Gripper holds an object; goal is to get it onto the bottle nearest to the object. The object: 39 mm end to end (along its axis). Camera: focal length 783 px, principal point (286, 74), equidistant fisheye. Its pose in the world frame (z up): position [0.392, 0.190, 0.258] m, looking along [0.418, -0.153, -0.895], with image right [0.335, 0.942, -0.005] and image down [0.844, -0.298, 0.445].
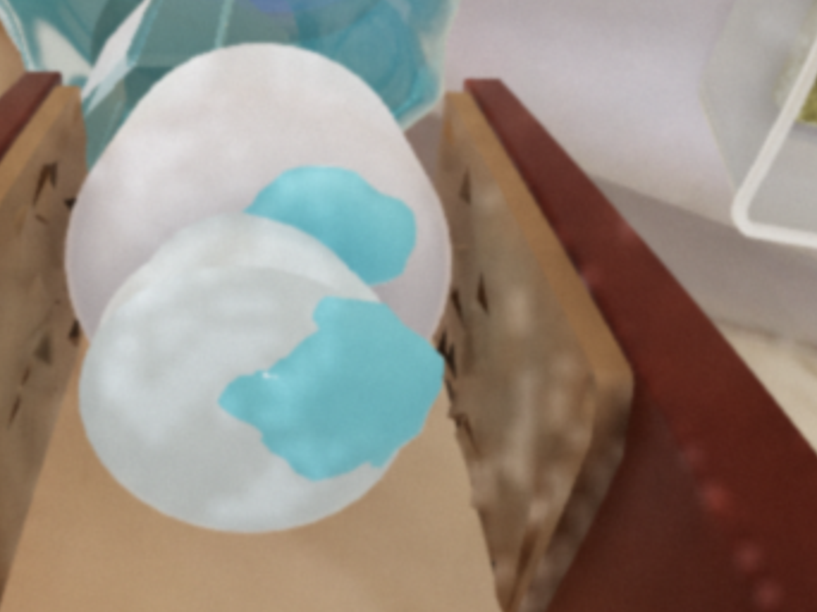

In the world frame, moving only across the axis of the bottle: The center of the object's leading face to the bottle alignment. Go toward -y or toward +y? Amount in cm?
0.8 cm -y
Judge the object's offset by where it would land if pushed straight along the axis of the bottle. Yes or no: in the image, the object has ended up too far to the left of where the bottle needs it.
No
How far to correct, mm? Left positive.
9 mm
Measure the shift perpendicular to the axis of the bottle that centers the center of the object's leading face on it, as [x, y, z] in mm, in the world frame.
[-3.5, -8.3, 0.0]
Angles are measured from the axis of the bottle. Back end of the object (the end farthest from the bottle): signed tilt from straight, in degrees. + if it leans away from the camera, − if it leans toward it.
-16.0°
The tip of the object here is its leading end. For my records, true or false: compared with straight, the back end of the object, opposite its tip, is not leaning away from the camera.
True
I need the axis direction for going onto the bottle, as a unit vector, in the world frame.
[0.00, 0.00, -1.00]
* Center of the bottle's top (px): (181, 152)
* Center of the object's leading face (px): (261, 194)
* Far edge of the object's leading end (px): (239, 325)
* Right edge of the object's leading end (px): (409, 214)
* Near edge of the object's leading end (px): (285, 45)
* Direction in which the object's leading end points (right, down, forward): [-0.02, -0.18, 0.98]
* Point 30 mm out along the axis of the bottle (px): (138, 353)
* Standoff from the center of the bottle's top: 0.7 cm
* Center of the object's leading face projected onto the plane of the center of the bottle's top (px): (263, 157)
